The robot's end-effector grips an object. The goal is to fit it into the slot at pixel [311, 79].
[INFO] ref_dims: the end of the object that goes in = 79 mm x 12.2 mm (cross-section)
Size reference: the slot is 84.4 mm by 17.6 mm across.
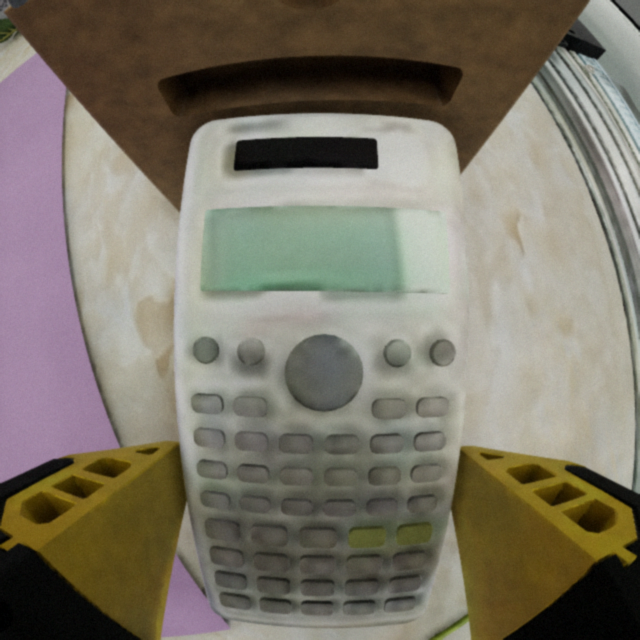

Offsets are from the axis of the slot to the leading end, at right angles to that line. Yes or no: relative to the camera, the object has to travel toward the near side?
Yes
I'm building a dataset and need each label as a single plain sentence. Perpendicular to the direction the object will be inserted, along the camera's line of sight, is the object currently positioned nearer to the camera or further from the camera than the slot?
It is positioned further from the camera.
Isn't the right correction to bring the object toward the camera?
Yes
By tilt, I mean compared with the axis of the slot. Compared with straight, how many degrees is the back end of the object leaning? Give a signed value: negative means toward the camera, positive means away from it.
+6°
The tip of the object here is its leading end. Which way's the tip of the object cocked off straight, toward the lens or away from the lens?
Toward
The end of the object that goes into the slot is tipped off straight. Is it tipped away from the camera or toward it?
toward
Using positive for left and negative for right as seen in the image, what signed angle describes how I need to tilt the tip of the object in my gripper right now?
4°
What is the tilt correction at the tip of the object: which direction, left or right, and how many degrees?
Left, 4°
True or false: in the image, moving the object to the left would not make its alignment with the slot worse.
True
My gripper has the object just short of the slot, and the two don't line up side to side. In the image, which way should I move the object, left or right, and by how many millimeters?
Left, 2.3 mm
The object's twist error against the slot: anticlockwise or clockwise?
The twist error is anticlockwise.
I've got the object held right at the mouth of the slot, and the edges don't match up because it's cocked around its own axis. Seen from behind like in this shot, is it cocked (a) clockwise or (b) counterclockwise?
b
